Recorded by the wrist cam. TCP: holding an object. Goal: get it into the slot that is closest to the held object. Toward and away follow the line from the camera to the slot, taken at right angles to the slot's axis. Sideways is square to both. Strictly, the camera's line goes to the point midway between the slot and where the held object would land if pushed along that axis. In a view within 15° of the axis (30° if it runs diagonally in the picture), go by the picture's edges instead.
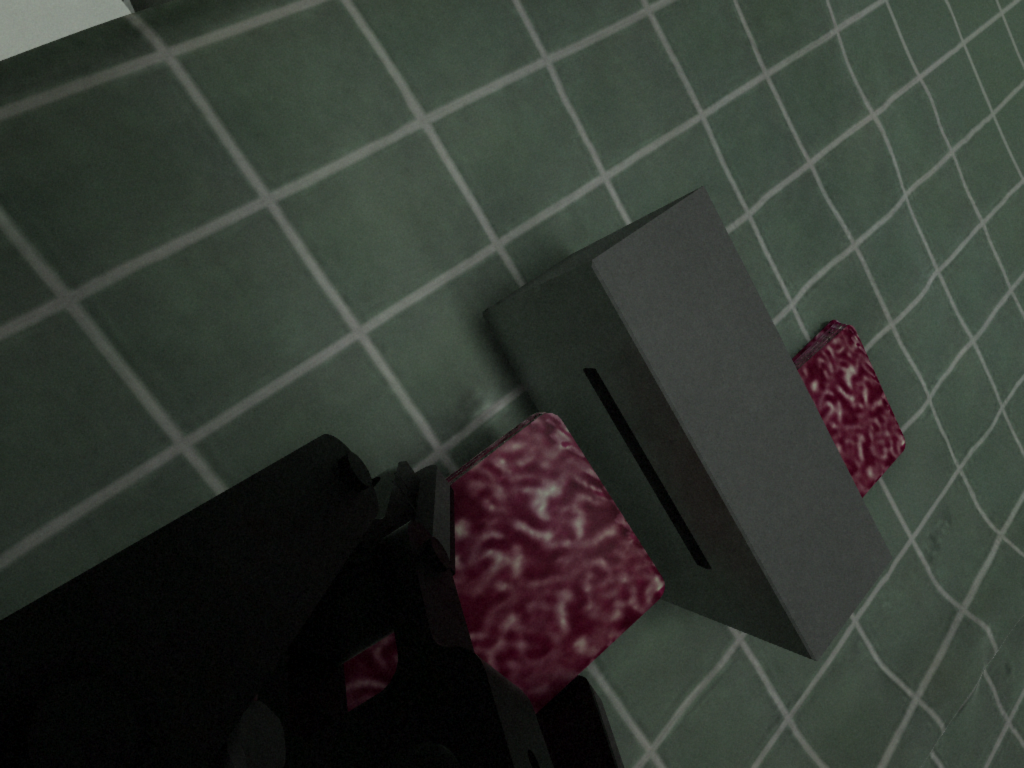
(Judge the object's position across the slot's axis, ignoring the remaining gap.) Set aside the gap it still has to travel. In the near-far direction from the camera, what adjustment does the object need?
Move it nearer the camera.

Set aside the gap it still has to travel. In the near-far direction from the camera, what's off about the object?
It's too far from the camera.

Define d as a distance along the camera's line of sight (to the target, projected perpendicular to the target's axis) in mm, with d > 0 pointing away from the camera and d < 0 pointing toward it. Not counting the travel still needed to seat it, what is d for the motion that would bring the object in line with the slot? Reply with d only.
-5.2

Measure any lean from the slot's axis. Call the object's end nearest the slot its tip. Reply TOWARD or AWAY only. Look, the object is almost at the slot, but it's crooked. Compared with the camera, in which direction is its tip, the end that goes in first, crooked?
TOWARD

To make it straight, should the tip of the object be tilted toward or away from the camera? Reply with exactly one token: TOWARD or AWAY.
AWAY
